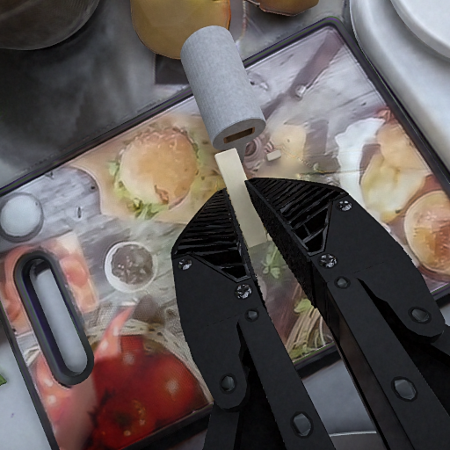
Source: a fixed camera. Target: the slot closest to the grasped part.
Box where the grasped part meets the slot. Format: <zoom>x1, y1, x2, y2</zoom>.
<zoom>150, 80, 310, 240</zoom>
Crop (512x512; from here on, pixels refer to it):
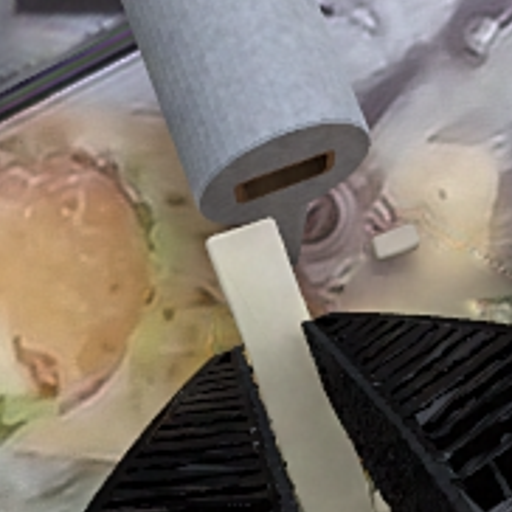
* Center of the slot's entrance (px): (284, 177)
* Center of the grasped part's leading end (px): (237, 227)
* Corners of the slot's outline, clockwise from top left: (240, 184), (328, 151), (326, 171), (243, 202)
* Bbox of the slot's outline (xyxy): [240, 151, 328, 202]
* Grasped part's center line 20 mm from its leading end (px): (280, 347)
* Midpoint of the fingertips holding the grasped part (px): (276, 354)
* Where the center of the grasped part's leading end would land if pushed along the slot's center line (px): (224, 192)
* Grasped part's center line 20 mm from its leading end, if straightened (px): (280, 343)
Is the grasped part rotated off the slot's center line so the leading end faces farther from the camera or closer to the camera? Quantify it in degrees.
17° closer
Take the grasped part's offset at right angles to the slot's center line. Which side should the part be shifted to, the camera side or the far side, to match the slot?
The far side, 4 mm.
